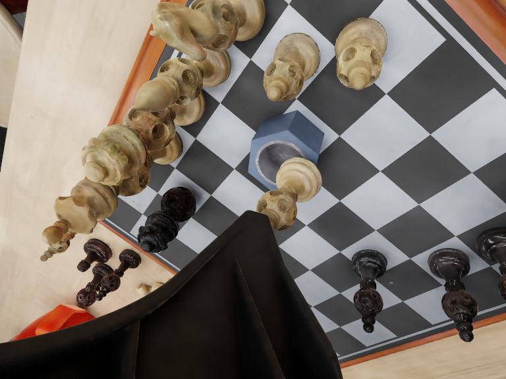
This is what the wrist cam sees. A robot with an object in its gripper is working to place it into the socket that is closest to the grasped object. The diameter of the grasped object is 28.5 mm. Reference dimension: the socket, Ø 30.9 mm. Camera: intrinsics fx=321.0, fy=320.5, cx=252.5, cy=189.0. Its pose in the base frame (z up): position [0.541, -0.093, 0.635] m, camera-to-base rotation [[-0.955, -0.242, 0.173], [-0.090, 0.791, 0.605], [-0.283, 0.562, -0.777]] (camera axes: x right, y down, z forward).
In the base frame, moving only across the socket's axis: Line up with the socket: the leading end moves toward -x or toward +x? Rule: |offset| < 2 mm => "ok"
+x
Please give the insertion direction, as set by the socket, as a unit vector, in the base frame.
[0.00, 0.00, -1.00]
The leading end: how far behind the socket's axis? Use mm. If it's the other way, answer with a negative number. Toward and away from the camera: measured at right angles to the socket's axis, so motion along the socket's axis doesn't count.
0.3
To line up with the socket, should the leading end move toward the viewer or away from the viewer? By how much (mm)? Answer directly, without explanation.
0.3 mm toward
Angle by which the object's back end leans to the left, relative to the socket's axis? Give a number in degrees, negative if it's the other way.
11
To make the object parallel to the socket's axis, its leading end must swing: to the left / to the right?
Left
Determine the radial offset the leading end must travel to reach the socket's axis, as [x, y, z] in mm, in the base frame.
[14.2, -2.2, 0.0]
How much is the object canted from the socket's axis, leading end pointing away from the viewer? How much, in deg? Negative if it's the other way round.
5
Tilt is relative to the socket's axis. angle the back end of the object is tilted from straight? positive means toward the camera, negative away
+5°
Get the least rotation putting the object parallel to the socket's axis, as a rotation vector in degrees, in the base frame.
[-6, -10, 0]
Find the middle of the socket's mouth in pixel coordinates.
(281, 164)
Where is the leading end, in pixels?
(300, 178)
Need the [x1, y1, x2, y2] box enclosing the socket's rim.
[258, 143, 305, 184]
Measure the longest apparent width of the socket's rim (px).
48
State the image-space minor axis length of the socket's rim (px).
40
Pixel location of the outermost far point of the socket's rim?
(274, 183)
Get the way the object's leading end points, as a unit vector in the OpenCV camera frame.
[0.43, -0.42, 0.80]
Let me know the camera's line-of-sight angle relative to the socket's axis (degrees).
33
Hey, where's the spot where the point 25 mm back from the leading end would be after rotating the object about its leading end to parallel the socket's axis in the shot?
(292, 201)
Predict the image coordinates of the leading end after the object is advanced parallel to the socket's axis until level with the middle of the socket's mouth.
(301, 172)
